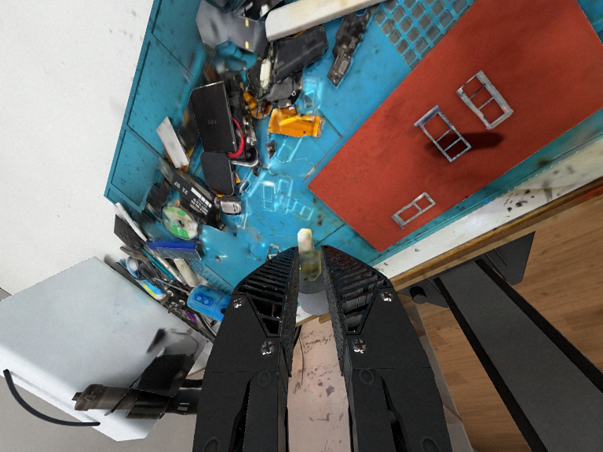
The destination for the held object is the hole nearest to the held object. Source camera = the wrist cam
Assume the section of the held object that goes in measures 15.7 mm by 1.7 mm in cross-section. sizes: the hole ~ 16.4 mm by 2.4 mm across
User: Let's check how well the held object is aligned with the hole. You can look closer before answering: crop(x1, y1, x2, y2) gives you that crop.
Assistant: crop(280, 210, 380, 310)
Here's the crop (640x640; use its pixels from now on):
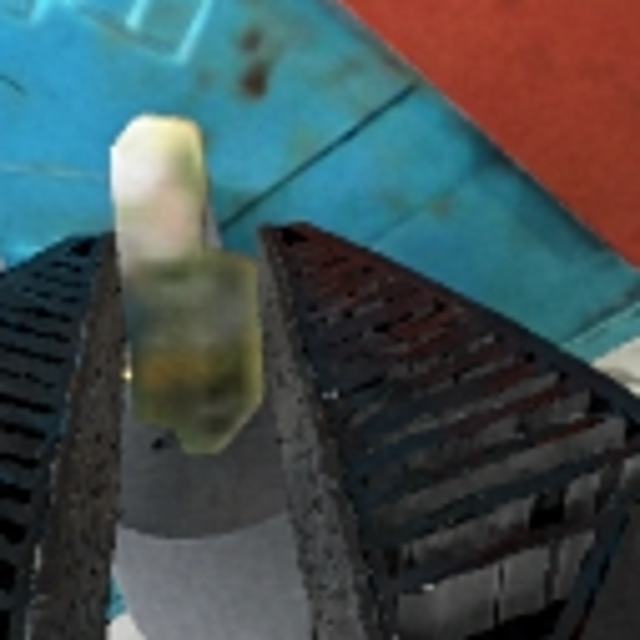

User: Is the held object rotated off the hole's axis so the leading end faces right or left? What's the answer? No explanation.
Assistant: Left
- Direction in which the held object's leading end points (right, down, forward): [0.20, 0.88, 0.43]
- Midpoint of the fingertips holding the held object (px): (188, 255)
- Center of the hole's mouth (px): (215, 430)
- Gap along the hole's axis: 1.0 mm

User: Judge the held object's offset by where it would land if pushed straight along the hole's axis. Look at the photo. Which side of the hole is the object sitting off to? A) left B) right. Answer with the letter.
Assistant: A

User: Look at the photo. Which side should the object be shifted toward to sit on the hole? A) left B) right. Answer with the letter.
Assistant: B

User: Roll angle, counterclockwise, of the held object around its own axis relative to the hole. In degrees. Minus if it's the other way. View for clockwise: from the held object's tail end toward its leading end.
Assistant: +1
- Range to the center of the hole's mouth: 14.9 cm
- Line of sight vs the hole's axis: 52 degrees
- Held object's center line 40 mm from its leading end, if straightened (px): (114, 158)

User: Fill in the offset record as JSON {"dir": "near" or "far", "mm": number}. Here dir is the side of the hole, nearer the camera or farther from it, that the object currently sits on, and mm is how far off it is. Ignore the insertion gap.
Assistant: {"dir": "near", "mm": 4.8}
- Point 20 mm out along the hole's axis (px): (172, 295)
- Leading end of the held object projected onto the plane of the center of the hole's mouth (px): (212, 458)
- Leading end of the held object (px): (210, 451)
